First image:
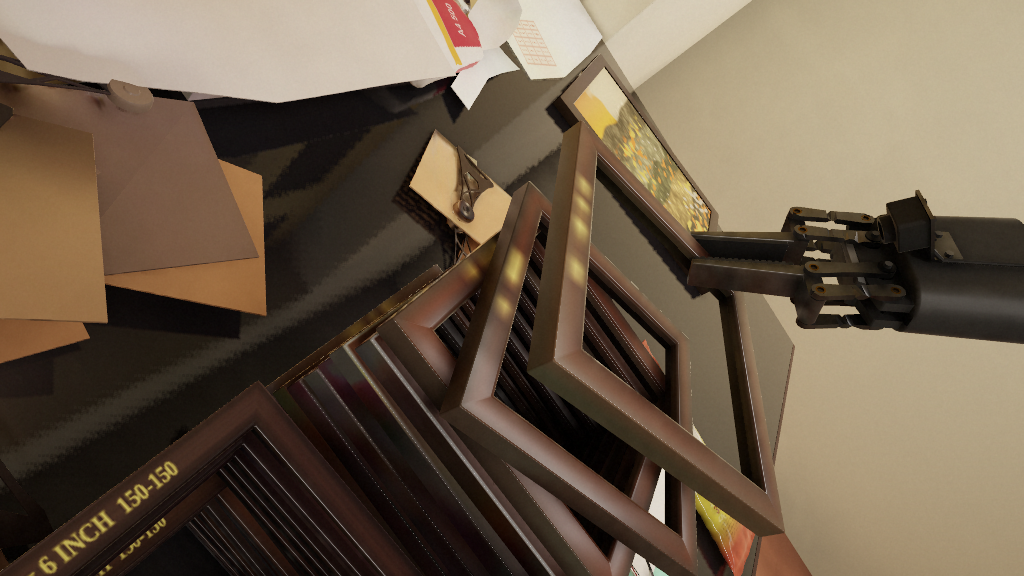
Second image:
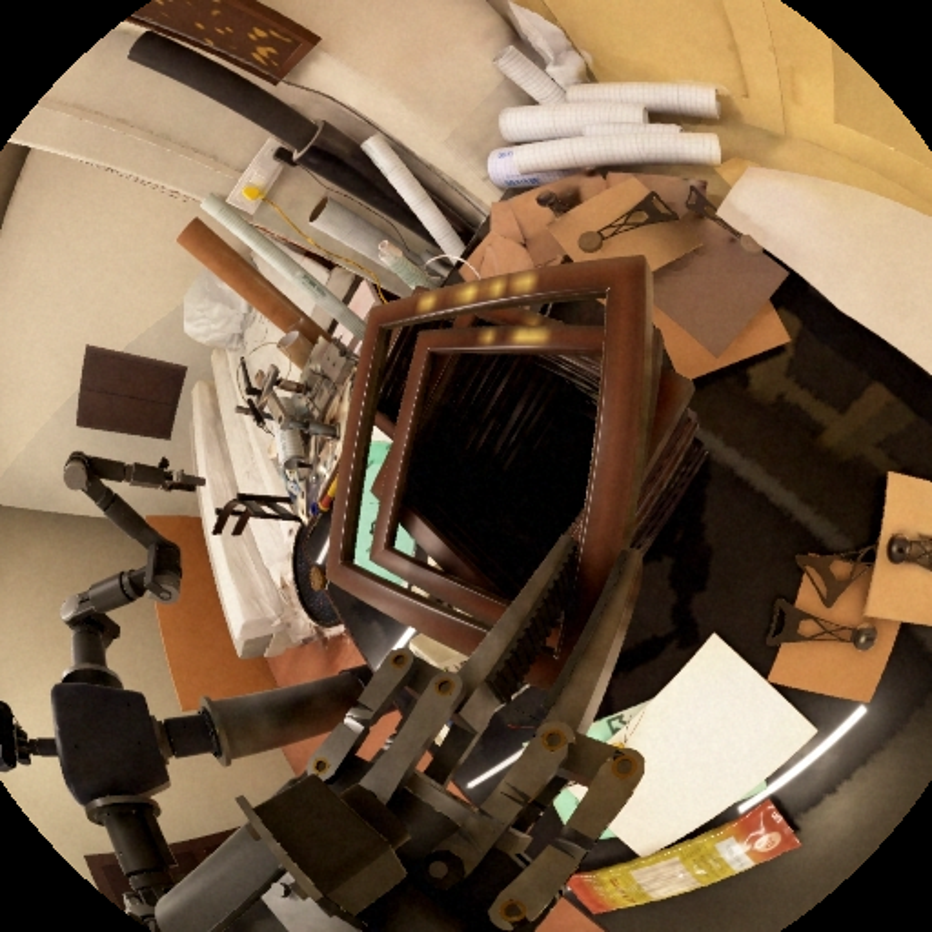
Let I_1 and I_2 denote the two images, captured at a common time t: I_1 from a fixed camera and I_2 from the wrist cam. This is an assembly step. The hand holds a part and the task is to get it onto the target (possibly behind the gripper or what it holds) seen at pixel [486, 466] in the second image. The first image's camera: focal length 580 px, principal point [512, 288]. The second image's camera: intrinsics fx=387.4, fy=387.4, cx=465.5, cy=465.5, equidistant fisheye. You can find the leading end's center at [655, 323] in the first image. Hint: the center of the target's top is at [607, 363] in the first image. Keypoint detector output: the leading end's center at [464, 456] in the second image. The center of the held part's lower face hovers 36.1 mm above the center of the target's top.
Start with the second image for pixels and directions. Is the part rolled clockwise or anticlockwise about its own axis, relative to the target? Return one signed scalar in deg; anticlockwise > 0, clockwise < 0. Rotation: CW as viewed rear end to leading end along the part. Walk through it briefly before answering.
Across its leading end, its midline runs from [437, 627] to [490, 291]
Matched to the target, that would run from [428, 622] to [501, 289]
So it's rolled about 4° anticlockwise
So: 4

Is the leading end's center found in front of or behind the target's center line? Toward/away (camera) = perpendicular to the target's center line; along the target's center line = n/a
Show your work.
The second image: leading end at [464, 456], target at [486, 466]
The first image: leading end at [655, 323], target at [607, 363]
Let g be the gap along the axis, d the offset away from the second image's camera, and s the offset downward in the second image
s ≈ -3.1 mm
In the second image it looks 11.8 mm out along the axis: 0.57 g + 0.82 d + 0.01 s = 11.8
In the first image it looks 33.9 mm out along the axis: 0.86 g - 0.39 d + 0.34 s = 33.9
Solving: g = 35.9 mm, d = -10.5 mm
So: in front
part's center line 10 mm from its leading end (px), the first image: [670, 317]
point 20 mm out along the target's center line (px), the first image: [635, 351]
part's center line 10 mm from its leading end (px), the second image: [451, 453]
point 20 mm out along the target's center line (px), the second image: [466, 462]
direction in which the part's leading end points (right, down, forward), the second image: [0.61, 0.11, 0.79]
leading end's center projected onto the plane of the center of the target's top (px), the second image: [502, 464]
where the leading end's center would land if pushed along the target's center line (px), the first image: [605, 346]
